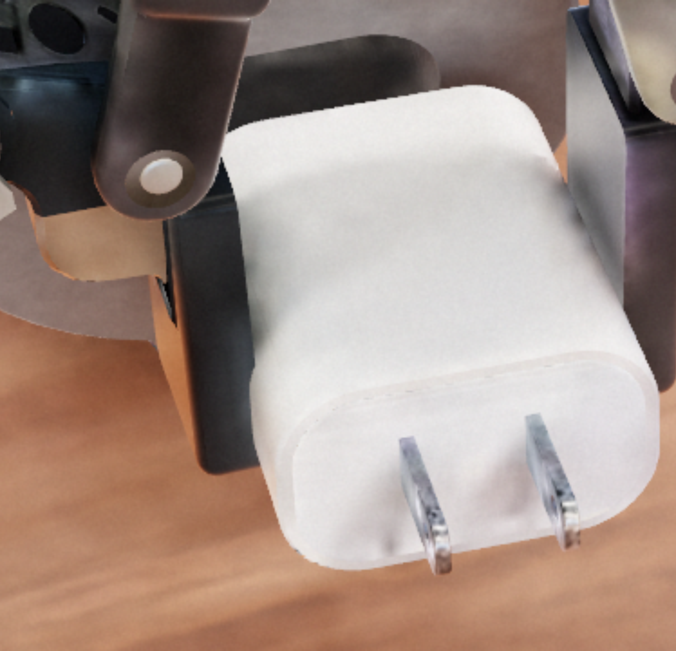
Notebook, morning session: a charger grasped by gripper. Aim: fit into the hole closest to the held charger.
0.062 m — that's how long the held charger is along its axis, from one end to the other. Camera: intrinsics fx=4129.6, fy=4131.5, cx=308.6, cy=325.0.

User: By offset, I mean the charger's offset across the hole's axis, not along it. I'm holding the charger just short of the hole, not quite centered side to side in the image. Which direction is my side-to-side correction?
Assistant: Leftward.

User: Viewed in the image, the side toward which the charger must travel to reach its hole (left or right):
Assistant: Left

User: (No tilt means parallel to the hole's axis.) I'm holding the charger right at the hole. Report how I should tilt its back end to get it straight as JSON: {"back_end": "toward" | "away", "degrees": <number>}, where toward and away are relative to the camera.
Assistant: {"back_end": "away", "degrees": 17.1}
